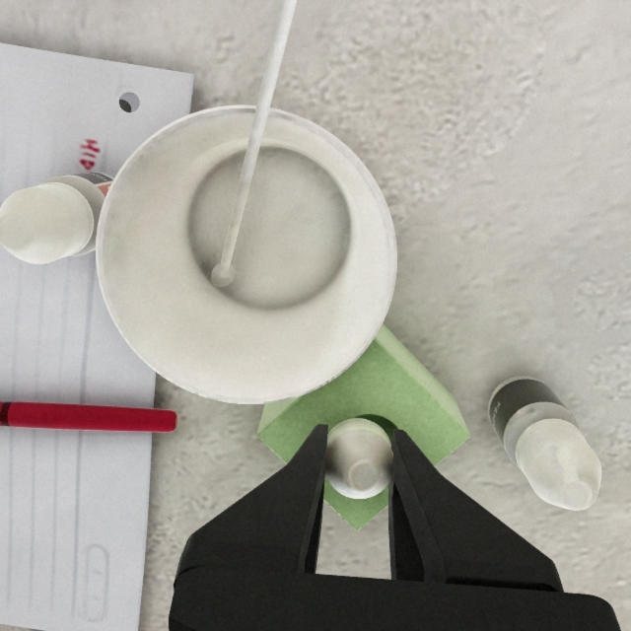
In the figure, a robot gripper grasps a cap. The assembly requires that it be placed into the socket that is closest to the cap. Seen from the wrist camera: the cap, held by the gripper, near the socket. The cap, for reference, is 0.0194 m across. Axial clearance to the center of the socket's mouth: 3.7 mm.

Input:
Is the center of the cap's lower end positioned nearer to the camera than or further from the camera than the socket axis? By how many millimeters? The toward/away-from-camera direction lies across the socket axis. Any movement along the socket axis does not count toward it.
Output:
0.4 mm nearer
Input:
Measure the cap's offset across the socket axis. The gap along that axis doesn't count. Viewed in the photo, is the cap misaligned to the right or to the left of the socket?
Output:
Left
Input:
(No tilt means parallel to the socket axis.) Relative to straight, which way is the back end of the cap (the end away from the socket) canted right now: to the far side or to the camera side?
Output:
Camera side
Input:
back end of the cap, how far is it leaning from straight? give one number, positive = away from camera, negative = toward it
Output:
-13°
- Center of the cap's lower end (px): [357, 452]
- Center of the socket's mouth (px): [368, 447]
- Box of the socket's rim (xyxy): [333, 414, 404, 479]
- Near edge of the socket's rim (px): [366, 414]
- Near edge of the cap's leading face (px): [354, 418]
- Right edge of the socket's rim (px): [404, 444]
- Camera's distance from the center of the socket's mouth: 21.0 cm
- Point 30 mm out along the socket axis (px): [373, 498]
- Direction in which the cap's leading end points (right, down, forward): [0.03, -0.02, 1.00]
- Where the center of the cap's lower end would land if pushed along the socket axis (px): [357, 446]
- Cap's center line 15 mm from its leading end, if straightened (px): [358, 476]
